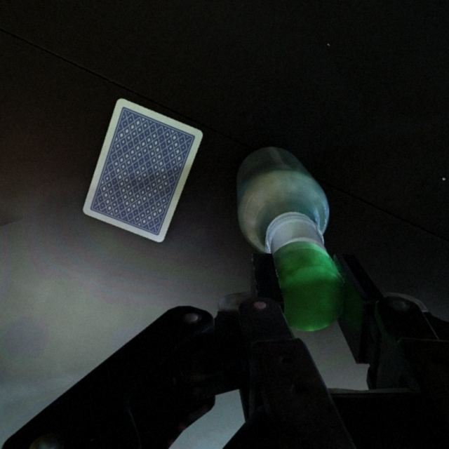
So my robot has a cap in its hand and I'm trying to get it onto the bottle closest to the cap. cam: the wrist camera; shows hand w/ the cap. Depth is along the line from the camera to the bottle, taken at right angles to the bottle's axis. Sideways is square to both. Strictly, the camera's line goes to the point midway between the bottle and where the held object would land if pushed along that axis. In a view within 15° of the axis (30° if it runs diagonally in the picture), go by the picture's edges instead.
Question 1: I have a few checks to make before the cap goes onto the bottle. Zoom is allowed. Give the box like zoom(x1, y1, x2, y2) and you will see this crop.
zoom(230, 210, 360, 340)
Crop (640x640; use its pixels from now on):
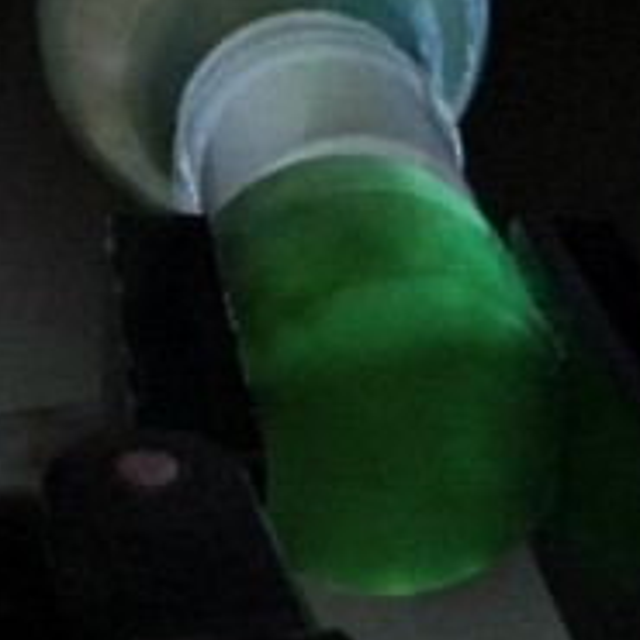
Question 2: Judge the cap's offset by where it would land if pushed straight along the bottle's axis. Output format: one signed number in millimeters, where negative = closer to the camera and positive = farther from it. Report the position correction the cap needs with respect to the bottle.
-2.4
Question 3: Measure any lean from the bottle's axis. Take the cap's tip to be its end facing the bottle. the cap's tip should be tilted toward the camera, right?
no
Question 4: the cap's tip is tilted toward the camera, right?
yes
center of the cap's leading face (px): (340, 302)
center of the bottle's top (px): (352, 262)
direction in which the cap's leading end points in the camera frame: [-0.01, -0.33, 0.94]
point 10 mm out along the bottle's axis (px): (371, 313)
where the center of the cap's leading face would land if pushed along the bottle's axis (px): (339, 297)
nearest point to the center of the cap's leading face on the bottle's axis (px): (354, 267)
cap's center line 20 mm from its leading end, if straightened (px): (379, 415)
